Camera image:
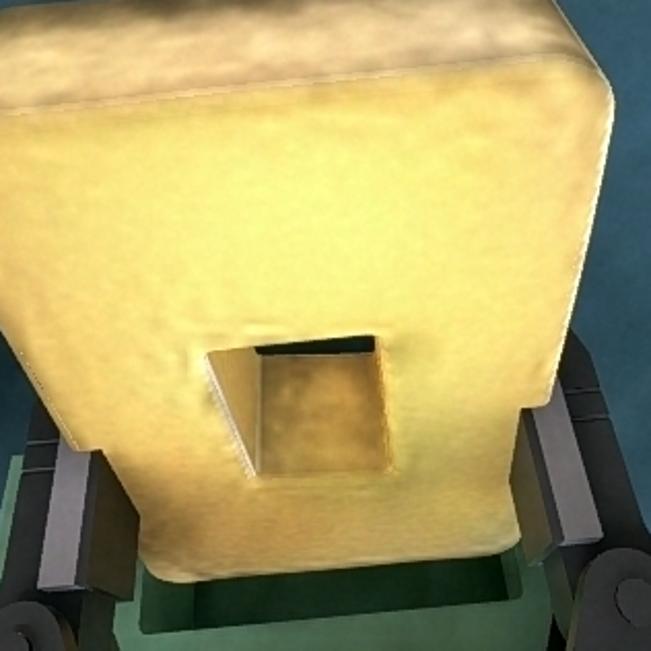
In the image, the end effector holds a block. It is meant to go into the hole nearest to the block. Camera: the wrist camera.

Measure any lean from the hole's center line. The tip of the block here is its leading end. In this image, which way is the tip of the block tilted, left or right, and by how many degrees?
Left, 3 degrees
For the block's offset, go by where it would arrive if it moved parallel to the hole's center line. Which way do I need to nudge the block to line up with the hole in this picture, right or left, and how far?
Left, 3.0 mm
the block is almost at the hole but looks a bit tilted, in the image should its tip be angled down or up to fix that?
its tip should be angled up.
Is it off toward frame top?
Yes
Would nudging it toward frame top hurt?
Yes
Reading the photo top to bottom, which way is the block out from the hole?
Toward the top
